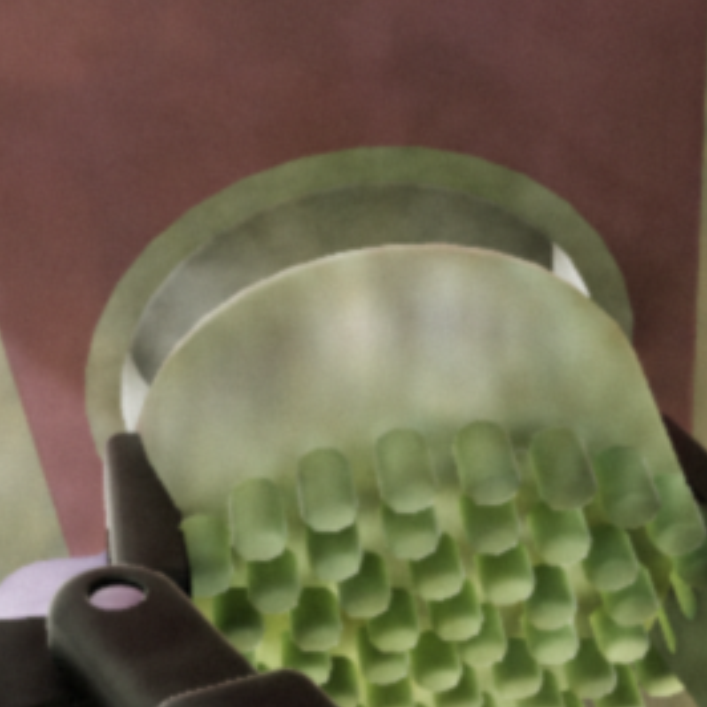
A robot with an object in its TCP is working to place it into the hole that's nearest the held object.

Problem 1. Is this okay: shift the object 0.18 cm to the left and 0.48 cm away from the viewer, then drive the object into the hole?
No. Tilt the object's back end 2.8° to the right and 9.8° toward the viewer, pivoting on its leading end. Then make that move, and slide it straight in.
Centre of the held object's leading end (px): (380, 406)
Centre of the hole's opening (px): (360, 385)
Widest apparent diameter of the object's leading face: 477 px
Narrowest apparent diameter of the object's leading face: 298 px
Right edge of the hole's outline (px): (597, 324)
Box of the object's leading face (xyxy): [145, 234, 616, 542]
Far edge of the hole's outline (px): (404, 546)
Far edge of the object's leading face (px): (415, 534)
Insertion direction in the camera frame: [-0.07, -0.55, 0.83]
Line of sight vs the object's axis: 51.6°
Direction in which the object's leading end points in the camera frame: [-0.07, -0.69, 0.72]
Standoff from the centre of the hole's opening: 1.02 cm
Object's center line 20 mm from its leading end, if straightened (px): (412, 522)
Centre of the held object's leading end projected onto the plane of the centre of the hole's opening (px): (365, 354)
